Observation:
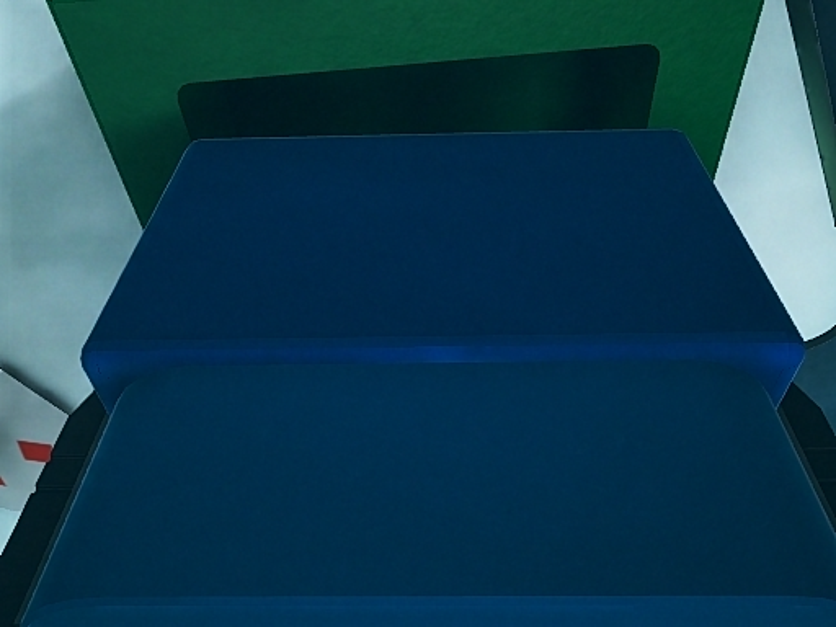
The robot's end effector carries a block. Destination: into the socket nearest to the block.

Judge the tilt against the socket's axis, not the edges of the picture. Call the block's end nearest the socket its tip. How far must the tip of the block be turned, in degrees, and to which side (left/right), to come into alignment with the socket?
4.1 degrees, left
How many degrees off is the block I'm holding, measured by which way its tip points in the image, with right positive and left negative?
4.1°
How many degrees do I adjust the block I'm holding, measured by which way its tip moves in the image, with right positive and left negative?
-4.1°
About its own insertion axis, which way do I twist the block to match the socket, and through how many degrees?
Counterclockwise, through 1.8 degrees.
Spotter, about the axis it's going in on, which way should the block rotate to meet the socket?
Counterclockwise
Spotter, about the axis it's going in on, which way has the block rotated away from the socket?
Clockwise
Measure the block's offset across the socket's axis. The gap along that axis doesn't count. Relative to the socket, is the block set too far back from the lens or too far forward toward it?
Too far back from the lens, 1 mm.
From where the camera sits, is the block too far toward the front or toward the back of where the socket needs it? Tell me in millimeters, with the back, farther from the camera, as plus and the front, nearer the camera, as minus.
+1 mm
